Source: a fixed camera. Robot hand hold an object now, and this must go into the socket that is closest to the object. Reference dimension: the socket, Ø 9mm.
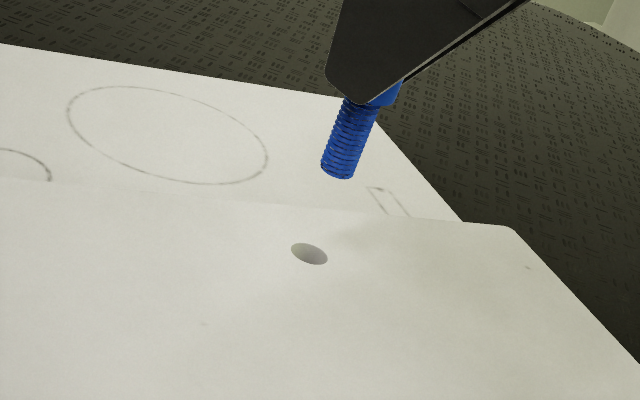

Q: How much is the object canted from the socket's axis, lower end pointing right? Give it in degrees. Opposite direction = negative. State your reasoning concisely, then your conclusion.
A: Lower end at (336, 169)
10 mm back along its center line: (350, 131)
If it were straight, that would be at (350, 130)
The difference has a component of 0.7 px right
At about 4.49 px/mm, that's 0.7 / 4.49 = 0.2 mm
Its back end leans asin(0.2 / 10) = 1° that way, so its lower end points left
Answer: -1
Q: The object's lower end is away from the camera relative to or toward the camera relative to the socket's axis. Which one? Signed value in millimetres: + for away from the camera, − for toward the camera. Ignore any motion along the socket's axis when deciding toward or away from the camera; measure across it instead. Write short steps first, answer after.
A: Lower end at (336, 169), socket at (309, 253)
Gap along the axis ≈ 22.1 mm
Pushed straight in, it lands at (306, 249)
Its miss has a component of 2.8 px away from the camera
Scale that way ≈ 2.03 px/mm
Offset = 2.8 / 2.03 = 1.4 mm
Answer: 1.4
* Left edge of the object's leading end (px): (319, 162)
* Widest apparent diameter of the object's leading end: 36 px
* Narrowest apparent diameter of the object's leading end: 16 px
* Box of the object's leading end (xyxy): [319, 159, 353, 179]
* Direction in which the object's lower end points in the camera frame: [-0.31, 0.81, 0.49]
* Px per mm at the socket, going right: 4.2
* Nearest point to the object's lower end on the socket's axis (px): (339, 172)
